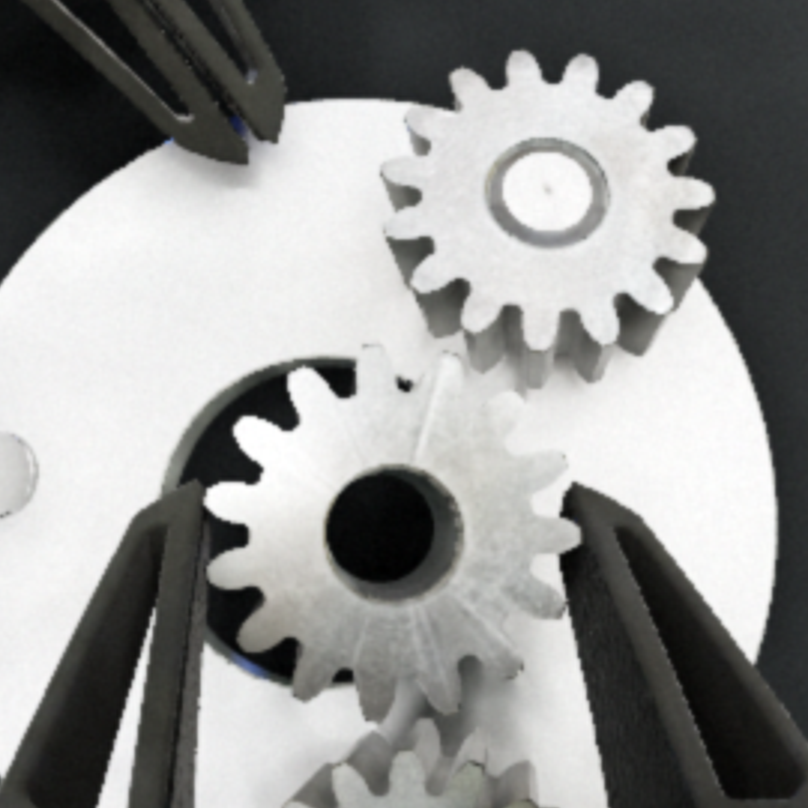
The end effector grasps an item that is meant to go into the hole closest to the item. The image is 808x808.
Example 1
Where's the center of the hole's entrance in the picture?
(314,521)
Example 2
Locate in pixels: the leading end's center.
(379,528)
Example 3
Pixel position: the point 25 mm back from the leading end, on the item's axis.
(392,533)
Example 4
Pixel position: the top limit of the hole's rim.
(314,355)
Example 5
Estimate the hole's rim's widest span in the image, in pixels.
333 px
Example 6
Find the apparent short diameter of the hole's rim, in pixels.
325 px
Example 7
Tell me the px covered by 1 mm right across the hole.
6.6
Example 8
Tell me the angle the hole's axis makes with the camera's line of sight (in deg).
12°
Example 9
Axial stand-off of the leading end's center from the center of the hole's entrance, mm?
Hard to tell when looking along the axis: roughly 1 to 17 mm. A look from the side would settle it.
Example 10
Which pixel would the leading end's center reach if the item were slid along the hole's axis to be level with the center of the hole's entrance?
(389,531)
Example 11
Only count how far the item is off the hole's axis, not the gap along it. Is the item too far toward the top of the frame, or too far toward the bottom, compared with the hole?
Too far toward the bottom
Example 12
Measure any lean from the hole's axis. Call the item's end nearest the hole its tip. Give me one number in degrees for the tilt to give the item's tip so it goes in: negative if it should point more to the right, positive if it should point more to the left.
-11°
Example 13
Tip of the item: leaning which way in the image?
Left
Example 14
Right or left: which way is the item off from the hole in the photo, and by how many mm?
Right, 11 mm
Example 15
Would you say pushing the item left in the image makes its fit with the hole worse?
No
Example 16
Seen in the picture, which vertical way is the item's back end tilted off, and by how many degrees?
Down, 4°
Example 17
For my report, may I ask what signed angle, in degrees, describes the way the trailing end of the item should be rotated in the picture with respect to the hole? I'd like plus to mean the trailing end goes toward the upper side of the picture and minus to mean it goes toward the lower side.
+4°
